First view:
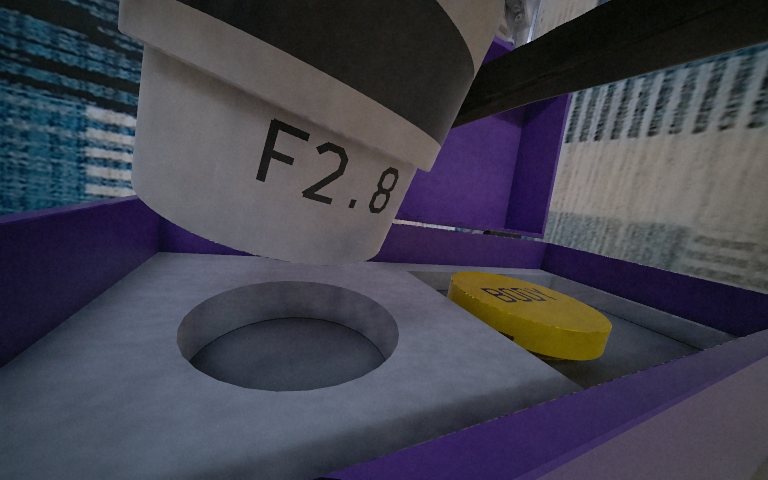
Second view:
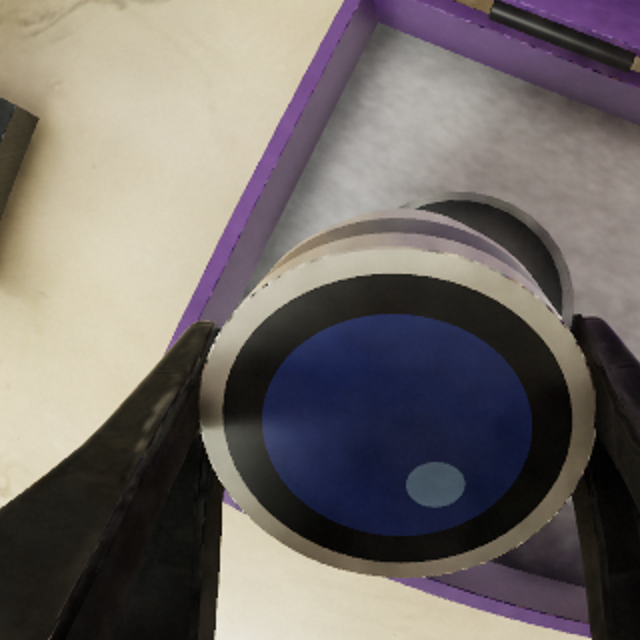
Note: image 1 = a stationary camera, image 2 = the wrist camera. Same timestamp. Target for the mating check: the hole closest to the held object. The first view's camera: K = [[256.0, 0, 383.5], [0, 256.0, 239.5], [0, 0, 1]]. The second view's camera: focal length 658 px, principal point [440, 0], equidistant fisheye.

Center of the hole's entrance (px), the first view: [302, 316]
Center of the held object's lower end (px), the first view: [281, 206]
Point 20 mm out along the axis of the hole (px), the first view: [310, 251]
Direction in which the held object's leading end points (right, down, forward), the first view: [-0.40, 0.86, 0.31]
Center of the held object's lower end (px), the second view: [401, 326]
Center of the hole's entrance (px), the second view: [458, 304]
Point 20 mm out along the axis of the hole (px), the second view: [460, 305]
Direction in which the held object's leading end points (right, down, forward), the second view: [-0.04, 0.16, 0.99]
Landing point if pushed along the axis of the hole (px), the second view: [409, 319]
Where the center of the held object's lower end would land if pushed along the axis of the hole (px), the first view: [268, 335]
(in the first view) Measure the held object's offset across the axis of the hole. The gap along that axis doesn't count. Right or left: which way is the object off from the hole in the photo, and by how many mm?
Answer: Left, 8.2 mm
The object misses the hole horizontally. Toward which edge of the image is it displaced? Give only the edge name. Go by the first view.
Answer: left
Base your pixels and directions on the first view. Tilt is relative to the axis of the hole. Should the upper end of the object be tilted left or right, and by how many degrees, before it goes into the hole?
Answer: Left, 10.4 degrees
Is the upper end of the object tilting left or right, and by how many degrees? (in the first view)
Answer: Right, 10.4 degrees
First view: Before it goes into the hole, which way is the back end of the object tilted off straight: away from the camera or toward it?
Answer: The back end is tilted 13.2° toward the camera.
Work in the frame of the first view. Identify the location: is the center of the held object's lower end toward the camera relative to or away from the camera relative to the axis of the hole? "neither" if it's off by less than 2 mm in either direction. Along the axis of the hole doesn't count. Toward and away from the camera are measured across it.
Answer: Toward
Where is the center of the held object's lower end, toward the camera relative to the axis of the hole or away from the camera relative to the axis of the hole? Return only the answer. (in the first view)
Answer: Toward
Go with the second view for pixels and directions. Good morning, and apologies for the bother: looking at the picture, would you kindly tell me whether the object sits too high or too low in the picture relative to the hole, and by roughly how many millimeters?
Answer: Too low, by 4.1 mm
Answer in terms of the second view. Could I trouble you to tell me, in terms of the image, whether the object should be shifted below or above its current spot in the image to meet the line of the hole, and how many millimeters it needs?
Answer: Above, 4.1 mm
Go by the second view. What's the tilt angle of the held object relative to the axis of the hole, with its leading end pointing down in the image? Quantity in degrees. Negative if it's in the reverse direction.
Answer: -16.6
